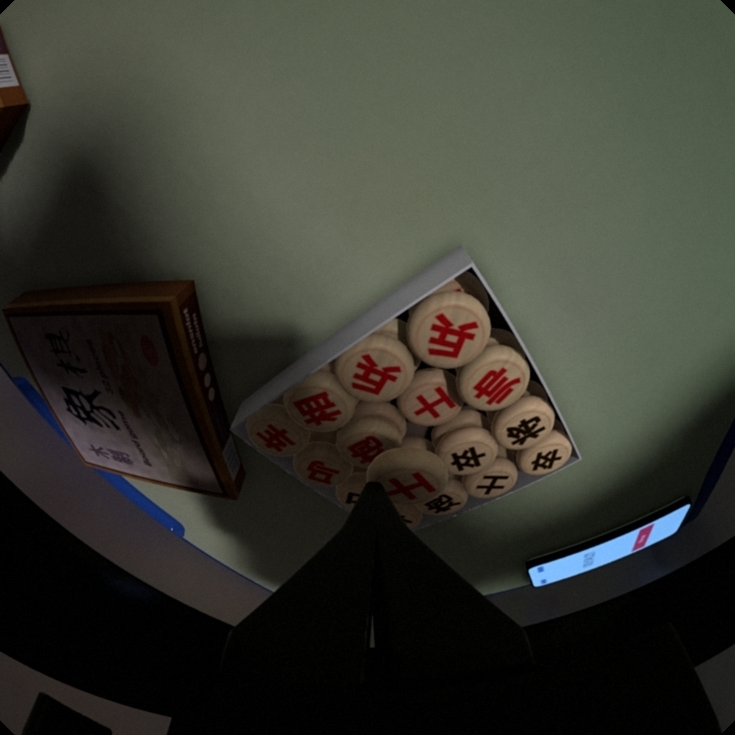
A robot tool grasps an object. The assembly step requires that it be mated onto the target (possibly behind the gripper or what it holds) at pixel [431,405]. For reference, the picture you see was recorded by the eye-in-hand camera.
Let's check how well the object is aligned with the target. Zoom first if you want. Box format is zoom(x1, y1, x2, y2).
zoom(320, 360, 530, 570)
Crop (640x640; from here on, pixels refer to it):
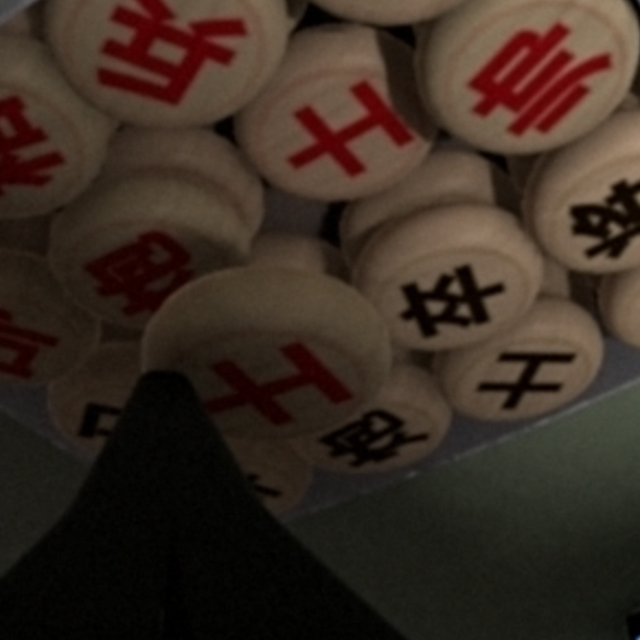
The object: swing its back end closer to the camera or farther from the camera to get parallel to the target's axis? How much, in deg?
1 deg closer
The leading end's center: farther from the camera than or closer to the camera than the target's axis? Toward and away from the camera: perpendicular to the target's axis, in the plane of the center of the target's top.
Farther
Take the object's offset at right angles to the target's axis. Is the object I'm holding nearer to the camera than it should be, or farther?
It's farther than it should be.
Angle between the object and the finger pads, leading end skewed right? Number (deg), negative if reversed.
4
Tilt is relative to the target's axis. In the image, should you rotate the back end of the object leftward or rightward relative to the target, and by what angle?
Rightward, 2°
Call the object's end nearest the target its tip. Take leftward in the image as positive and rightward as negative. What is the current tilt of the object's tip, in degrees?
-2°
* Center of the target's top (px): (340, 136)
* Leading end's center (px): (266, 329)
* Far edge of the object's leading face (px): (274, 390)
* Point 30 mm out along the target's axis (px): (363, 327)
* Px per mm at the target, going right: 8.0
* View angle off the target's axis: 43 deg
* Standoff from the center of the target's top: 26.4 mm
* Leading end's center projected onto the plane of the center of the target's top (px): (260, 164)
